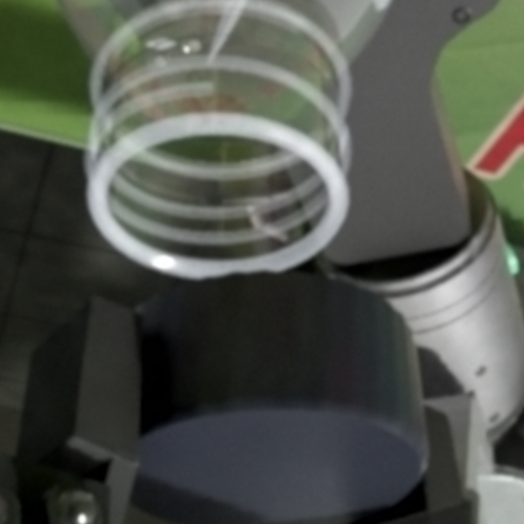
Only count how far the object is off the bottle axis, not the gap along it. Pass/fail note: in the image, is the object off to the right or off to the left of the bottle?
Off to the right
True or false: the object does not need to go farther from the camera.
True
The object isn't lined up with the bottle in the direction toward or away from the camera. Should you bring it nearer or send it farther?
Nearer
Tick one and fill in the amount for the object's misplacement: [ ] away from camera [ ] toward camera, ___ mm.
Away from camera, 15.2 mm
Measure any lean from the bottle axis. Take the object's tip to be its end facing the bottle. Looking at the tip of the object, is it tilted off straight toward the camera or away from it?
Away
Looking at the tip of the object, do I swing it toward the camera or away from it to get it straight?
Toward
